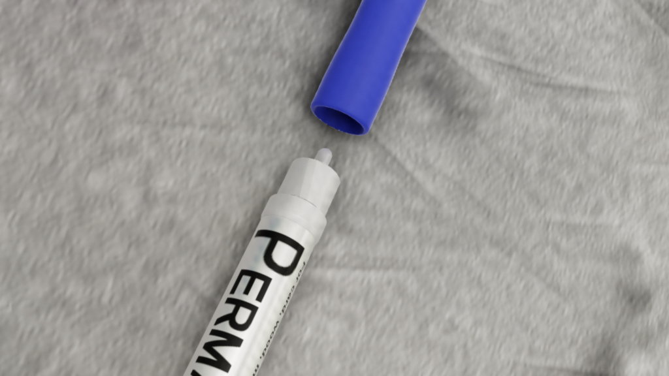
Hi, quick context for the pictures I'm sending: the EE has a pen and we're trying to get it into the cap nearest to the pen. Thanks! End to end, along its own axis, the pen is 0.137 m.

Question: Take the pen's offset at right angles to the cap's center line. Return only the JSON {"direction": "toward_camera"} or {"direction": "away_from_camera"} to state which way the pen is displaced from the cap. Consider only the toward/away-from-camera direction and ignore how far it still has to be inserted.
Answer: {"direction": "toward_camera"}
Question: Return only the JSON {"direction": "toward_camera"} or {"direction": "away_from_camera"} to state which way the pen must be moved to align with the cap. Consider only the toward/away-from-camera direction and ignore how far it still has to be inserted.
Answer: {"direction": "away_from_camera"}
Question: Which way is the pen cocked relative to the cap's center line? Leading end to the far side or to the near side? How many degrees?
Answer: 15° to the far side
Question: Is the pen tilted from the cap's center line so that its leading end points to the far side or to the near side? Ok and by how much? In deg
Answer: 15° to the far side
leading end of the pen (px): (327, 149)
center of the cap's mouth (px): (338, 120)
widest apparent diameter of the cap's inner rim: 55 px
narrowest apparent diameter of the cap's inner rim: 17 px
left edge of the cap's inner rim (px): (313, 108)
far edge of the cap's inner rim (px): (335, 128)
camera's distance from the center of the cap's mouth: 19.9 cm
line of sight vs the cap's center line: 72°
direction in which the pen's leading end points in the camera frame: [0.36, -0.80, 0.48]
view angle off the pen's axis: 59°
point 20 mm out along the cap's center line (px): (306, 188)
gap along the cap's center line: 9 mm
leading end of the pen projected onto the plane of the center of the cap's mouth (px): (341, 118)
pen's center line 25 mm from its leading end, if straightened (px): (286, 238)
